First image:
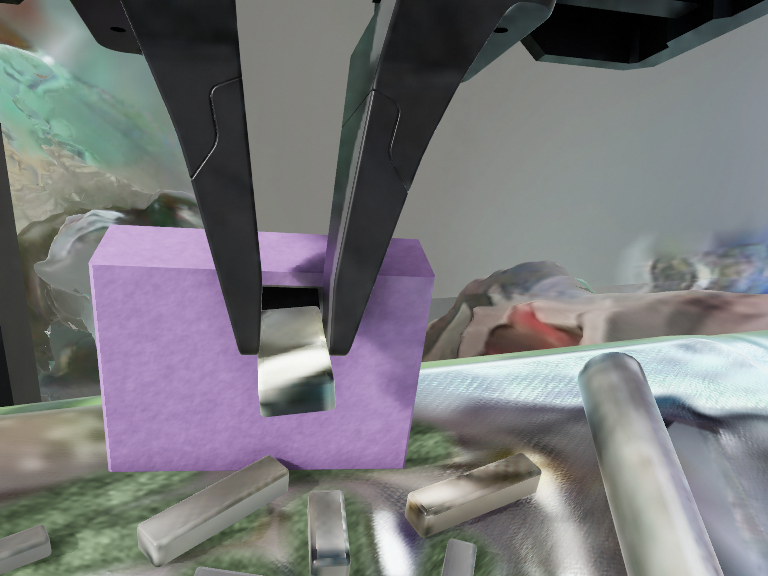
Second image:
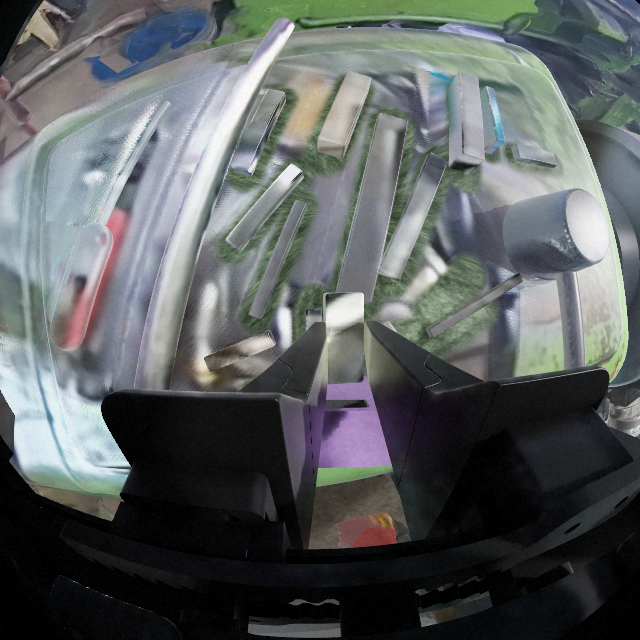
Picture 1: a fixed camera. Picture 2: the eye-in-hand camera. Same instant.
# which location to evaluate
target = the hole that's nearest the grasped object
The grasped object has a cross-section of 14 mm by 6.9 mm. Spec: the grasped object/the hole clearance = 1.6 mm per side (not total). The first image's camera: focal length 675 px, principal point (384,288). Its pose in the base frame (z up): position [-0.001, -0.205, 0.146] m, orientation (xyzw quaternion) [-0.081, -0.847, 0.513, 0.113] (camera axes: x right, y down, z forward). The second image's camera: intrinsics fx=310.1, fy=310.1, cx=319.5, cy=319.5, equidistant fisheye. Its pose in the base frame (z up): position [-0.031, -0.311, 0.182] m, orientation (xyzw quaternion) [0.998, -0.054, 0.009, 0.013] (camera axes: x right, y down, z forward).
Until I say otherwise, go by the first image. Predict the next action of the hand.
Tilt the grasped object's back end 5° away from the camera, pivoting on its leading end. Turn it 6° clockwise, as seen from its back end. Shift the grasped object 1.5 mm away from the camera. Then guide it straight in.
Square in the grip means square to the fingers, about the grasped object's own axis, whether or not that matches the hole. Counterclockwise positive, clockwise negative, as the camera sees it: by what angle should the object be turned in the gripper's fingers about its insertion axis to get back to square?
-7°
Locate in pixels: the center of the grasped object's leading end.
(289,320)
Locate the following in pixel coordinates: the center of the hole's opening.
(287,306)
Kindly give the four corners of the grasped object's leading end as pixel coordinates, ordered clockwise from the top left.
(256,308), (319,303), (320,330), (259,336)
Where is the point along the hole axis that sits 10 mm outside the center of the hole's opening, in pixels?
(287,327)
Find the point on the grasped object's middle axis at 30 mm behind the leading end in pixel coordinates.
(296,388)
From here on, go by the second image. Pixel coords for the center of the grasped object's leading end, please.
(344,381)
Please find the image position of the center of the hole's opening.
(343,403)
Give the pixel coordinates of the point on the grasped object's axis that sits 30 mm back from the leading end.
(343,301)
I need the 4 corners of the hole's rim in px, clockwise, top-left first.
(321,400), (363,399), (367,407), (321,407)
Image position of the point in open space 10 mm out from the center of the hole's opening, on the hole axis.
(344,378)
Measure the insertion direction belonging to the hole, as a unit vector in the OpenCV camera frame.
[-0.01, 1.00, 0.03]
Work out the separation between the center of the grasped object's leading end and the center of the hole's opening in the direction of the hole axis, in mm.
9.2 mm
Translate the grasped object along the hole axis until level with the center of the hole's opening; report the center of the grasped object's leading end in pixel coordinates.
(343,404)
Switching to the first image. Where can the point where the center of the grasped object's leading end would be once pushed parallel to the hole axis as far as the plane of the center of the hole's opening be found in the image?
(288,300)
